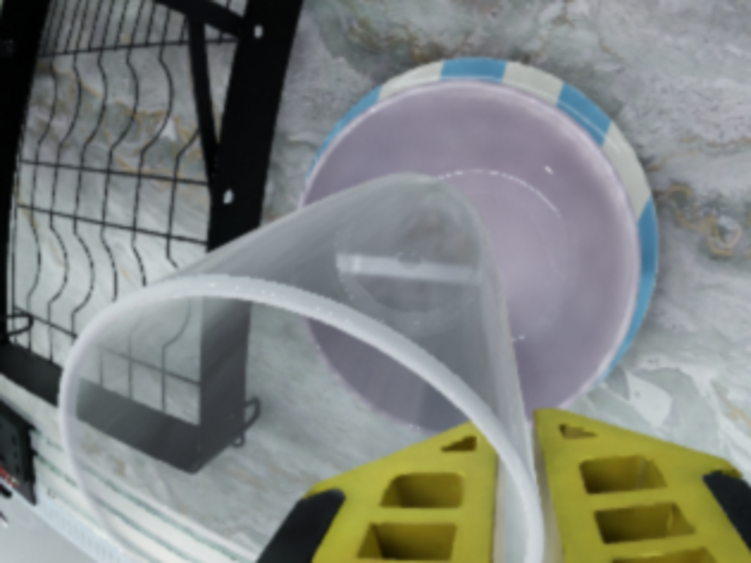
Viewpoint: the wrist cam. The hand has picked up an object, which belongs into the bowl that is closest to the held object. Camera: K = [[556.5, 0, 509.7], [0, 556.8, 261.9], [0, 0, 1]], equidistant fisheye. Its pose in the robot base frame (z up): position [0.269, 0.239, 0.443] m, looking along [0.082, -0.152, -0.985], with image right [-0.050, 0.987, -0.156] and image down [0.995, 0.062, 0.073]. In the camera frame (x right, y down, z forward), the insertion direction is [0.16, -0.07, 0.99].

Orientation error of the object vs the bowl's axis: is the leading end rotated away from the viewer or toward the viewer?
away
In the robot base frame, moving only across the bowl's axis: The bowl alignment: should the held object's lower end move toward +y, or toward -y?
+y
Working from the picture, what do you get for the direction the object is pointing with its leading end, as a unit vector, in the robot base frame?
[-0.25, -0.16, -0.95]
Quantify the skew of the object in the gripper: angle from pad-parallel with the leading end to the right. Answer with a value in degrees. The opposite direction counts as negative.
1.3
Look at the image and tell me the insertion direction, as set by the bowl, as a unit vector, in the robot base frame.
[0.00, 0.00, -1.00]
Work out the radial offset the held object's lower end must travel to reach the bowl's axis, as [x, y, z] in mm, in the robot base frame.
[5.5, 9.5, 0.0]
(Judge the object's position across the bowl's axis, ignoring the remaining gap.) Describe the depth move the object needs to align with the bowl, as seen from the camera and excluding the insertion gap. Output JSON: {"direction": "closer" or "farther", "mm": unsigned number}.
{"direction": "closer", "mm": 8}
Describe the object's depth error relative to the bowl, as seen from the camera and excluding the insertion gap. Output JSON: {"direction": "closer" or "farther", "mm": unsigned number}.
{"direction": "farther", "mm": 8}
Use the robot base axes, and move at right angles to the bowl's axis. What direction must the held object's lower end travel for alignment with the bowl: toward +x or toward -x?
+x
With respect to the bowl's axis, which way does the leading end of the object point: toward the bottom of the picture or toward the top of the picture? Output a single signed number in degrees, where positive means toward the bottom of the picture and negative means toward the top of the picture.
-16.7
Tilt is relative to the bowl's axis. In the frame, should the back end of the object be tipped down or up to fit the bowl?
up
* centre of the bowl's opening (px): (450, 264)
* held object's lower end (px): (410, 252)
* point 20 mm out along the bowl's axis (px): (436, 268)
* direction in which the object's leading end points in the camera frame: [0.00, -0.33, 0.94]
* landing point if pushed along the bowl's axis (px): (428, 249)
